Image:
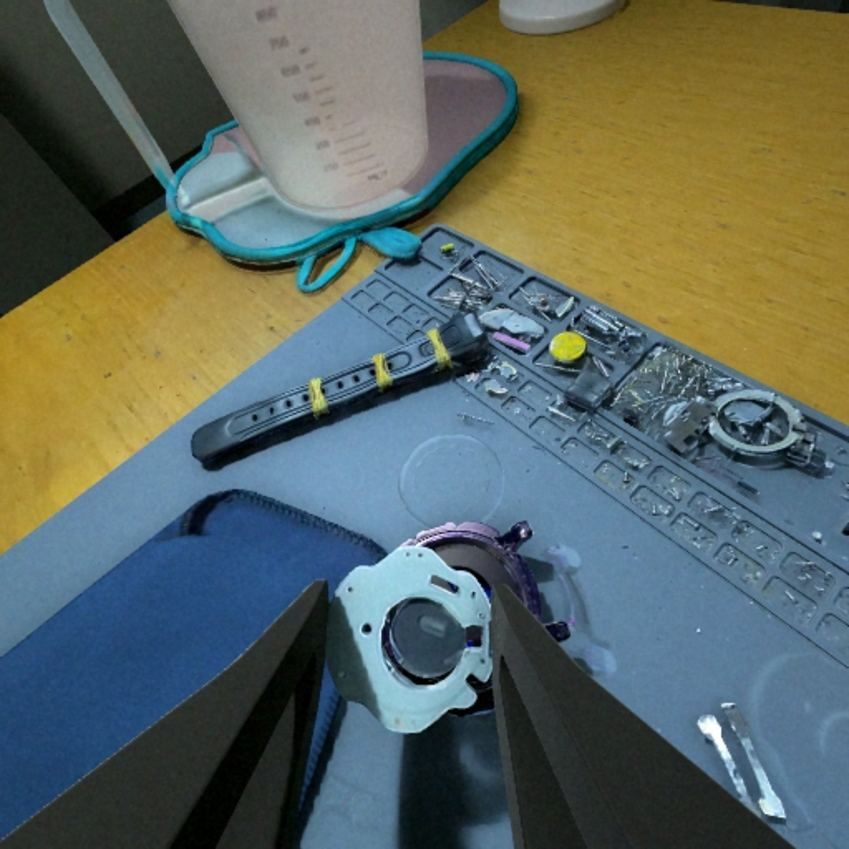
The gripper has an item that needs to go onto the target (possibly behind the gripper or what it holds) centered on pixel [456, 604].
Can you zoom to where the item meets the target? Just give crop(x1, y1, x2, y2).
crop(200, 429, 620, 849)
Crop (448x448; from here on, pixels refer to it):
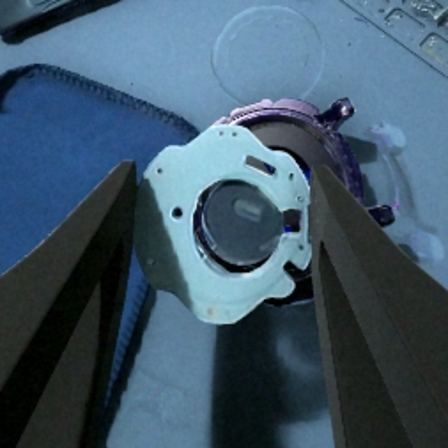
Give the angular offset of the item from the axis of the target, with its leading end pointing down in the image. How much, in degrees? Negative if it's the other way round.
-14
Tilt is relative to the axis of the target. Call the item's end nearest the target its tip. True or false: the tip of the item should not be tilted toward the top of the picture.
True
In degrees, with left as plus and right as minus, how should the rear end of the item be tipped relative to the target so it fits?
+9°
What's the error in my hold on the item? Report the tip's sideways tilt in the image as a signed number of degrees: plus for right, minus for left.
-9°
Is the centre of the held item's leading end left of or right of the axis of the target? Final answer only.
left
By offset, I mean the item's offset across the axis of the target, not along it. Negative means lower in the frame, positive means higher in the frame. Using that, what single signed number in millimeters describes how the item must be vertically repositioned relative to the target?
+11.4 mm
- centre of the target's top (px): [273, 187]
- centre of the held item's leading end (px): [223, 216]
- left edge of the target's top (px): [208, 189]
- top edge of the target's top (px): [271, 121]
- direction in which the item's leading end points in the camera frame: [0.01, 0.29, 0.96]
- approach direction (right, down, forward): [0.18, 0.51, 0.84]
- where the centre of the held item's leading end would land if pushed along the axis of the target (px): [248, 231]
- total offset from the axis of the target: 13.6 mm
